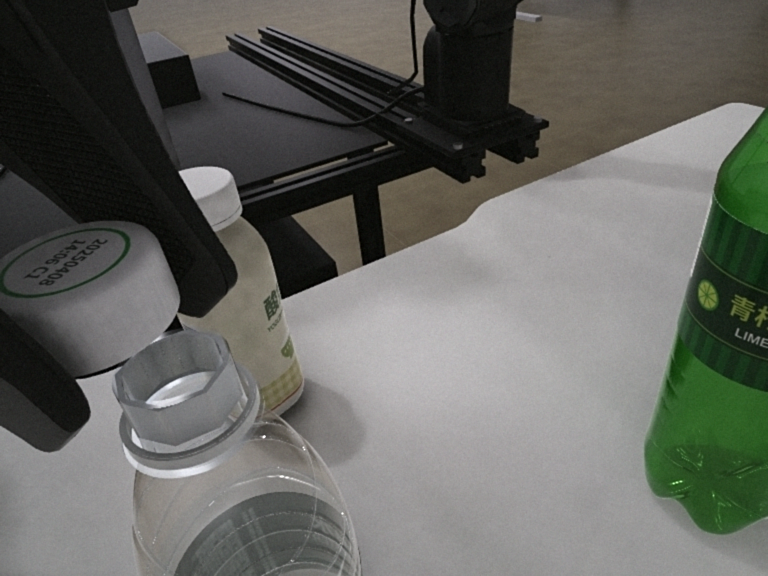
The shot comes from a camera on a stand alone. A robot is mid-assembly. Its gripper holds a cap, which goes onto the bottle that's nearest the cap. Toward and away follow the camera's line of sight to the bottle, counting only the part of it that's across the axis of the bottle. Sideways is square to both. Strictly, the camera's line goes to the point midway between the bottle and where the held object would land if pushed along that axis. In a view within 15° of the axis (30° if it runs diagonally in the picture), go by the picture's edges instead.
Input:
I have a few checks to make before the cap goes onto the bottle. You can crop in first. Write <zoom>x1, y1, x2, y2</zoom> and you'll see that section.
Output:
<zoom>0, 186, 390, 576</zoom>
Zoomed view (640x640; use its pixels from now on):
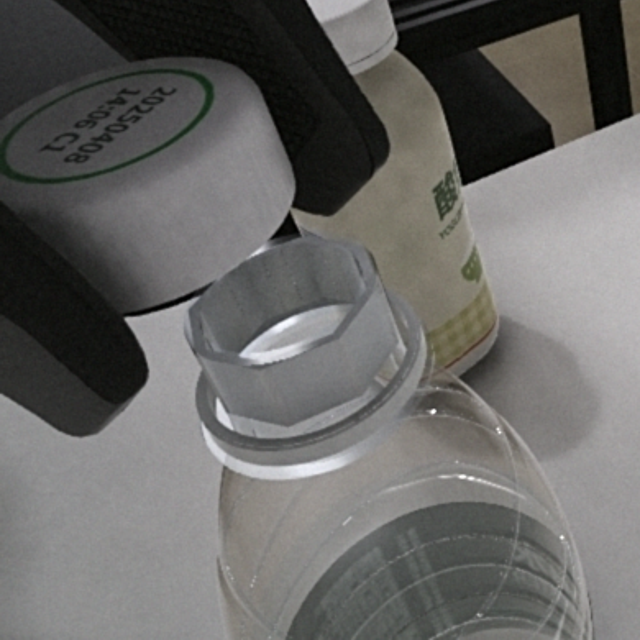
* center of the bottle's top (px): [281, 293]
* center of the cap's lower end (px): [162, 222]
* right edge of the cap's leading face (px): [291, 168]
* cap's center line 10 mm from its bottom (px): [125, 153]
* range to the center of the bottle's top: 13.2 cm
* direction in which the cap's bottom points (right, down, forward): [0.10, 0.80, 0.59]
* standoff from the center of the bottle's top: 18 mm
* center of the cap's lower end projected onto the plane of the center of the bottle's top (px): [217, 328]

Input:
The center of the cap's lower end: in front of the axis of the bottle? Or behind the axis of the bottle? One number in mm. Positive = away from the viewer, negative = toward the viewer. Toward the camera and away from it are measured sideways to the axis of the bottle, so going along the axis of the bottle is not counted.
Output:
-1

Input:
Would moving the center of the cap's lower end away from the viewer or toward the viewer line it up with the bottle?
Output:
away

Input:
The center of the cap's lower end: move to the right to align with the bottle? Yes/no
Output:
yes

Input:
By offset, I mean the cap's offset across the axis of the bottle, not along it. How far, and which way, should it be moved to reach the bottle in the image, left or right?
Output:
9 mm right
